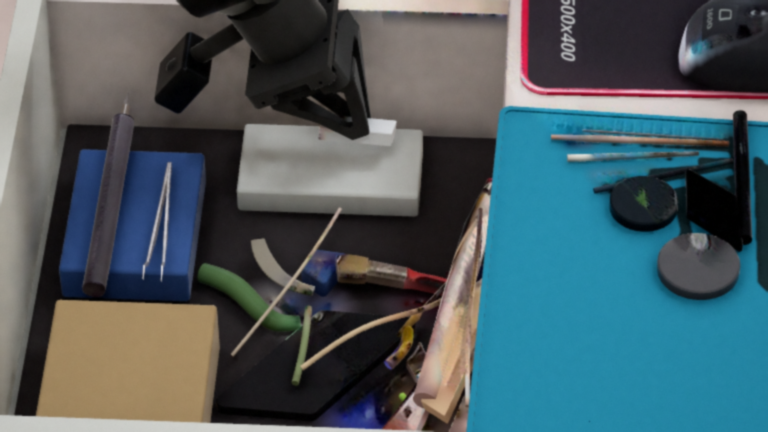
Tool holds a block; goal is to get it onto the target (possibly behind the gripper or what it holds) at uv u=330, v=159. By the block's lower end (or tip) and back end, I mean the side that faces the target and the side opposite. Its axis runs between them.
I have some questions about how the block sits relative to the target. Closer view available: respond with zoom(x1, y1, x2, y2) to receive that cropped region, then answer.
zoom(160, 0, 580, 420)
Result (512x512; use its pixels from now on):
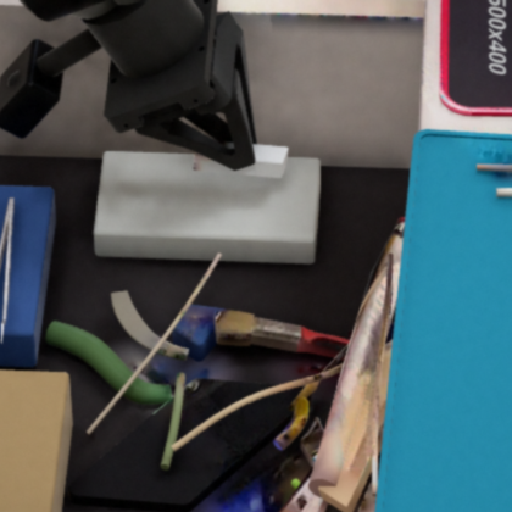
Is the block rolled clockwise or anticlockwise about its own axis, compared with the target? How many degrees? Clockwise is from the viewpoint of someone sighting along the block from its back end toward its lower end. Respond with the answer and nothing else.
0°
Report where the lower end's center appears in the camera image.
(239, 166)
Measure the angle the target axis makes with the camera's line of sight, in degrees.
45
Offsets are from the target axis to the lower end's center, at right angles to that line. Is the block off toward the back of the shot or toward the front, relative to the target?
Toward the back
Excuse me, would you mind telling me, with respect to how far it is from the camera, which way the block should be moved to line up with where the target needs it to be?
Nearer the camera
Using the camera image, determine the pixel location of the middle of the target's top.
(207, 194)
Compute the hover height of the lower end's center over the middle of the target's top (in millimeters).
19.0
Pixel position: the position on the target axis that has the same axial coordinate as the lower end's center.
(207, 171)
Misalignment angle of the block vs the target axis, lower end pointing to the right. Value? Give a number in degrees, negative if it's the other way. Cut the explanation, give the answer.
-4
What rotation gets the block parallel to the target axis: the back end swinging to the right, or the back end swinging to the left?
left
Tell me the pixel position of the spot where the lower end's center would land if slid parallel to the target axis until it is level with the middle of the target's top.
(240, 189)
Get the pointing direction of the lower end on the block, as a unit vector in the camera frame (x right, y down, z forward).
[-0.07, 0.68, 0.73]
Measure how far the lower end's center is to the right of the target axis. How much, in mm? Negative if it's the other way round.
19.3
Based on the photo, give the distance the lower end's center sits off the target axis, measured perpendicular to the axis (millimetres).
19.5
